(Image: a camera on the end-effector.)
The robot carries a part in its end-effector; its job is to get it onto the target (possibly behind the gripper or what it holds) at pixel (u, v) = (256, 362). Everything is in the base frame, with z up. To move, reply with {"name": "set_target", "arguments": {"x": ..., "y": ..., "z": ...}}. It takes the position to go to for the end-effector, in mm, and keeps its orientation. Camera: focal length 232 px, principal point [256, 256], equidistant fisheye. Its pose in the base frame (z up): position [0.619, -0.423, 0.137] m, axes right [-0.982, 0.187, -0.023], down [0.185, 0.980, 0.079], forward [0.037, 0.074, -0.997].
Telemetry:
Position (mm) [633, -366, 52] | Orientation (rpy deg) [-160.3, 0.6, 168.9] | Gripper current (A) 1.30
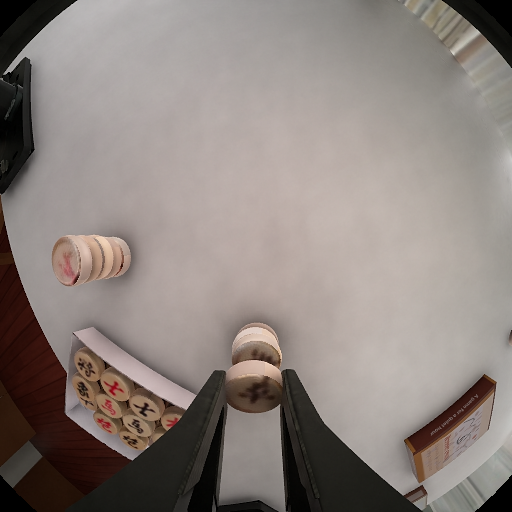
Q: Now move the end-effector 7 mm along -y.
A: {"name": "set_target", "arguments": {"x": 633, "y": -373, "z": 52}}

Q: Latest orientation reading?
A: [-160.3, 0.6, 168.9]
